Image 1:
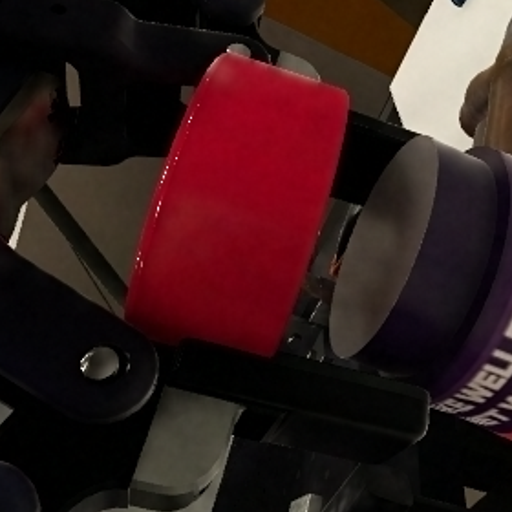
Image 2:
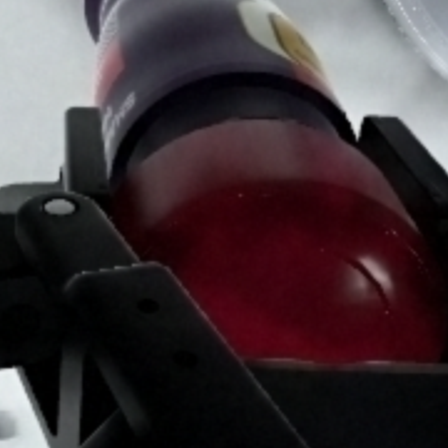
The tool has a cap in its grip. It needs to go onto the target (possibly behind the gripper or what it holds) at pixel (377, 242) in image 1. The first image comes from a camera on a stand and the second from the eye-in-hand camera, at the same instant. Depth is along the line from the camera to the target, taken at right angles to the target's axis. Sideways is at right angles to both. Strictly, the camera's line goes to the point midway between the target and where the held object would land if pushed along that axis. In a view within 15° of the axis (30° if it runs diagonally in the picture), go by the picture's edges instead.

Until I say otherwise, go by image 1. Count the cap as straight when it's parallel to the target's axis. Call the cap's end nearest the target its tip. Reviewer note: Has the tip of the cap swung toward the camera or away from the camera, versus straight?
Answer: The tip has swung 3° toward the camera.
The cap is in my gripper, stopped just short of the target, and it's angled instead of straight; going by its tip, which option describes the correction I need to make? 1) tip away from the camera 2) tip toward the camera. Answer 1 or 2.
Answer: 1
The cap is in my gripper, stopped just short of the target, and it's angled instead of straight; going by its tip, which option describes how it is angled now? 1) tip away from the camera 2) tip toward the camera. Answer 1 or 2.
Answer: 2
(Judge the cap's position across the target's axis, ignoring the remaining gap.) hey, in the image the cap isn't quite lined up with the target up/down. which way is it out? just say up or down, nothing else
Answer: down
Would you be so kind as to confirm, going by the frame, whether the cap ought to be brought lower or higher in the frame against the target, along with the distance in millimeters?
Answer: Higher, 3.3 mm
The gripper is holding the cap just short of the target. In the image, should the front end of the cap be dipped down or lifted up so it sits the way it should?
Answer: down
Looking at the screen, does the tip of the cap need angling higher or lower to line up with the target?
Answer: Lower
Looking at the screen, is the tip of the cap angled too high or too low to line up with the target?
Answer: Too high
